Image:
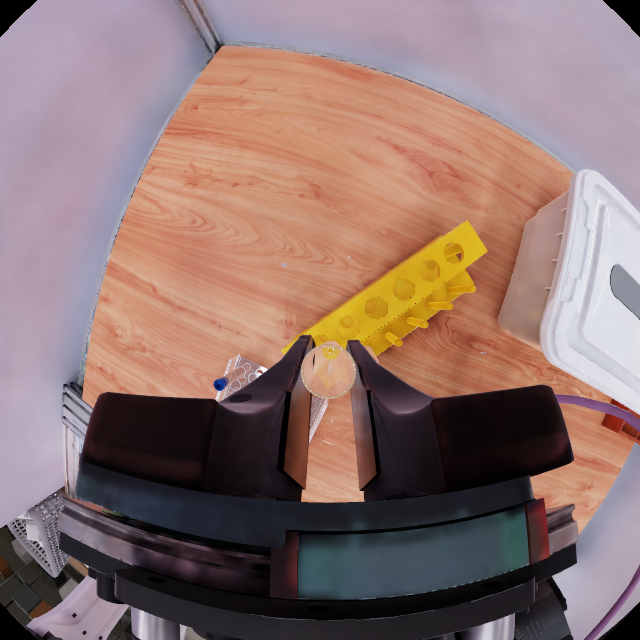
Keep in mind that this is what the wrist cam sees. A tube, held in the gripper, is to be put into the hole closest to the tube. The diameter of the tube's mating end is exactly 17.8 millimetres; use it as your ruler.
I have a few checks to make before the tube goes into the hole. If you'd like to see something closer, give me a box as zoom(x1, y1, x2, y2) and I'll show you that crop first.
zoom(280, 310, 380, 410)
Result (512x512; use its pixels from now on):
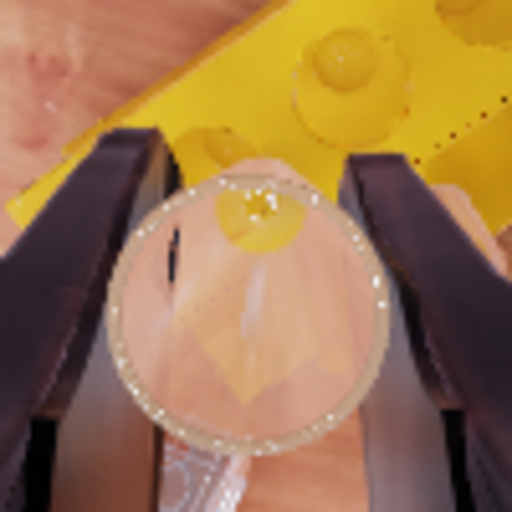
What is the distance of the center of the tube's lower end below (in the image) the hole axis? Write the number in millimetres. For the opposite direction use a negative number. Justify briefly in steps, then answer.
Leading end at (261, 206), hole at (210, 186)
Gap along the axis ≈ 4.5 mm
Pushed straight in, it lands at (261, 202)
Its miss has a component of 15.0 px toward the bottom of the picture
Scale that way ≈ 5.31 px/mm
Offset = 15.0 / 5.31 = 2.8 mm
Final answer: 2.8
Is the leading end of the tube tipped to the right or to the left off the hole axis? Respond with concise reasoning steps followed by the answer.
Leading end at (261, 206)
50 mm back along its center line: (259, 219)
If it were straight, that would be at (249, 259)
The difference has a component of 9.9 px to the right
At about 6.67 px/mm, that's 9.9 / 6.67 = 1.5 mm
Its back end leans asin(1.5 / 50) = 2° that way, so its leading end points to the left
Final answer: left
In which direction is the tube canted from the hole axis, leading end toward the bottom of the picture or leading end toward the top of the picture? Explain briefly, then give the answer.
Leading end at (261, 206)
50 mm back along its center line: (259, 219)
If it were straight, that would be at (249, 259)
The difference has a component of 40.0 px toward the top of the picture
At about 6.55 px/mm, that's 40.0 / 6.55 = 6.1 mm
Its back end leans asin(6.1 / 50) = 7° that way, so its leading end points toward the bottom of the picture
Final answer: down
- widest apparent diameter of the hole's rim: 118 px
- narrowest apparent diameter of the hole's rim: 115 px
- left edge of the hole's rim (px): (151, 185)
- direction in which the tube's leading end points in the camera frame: [0.04, 0.06, 1.00]
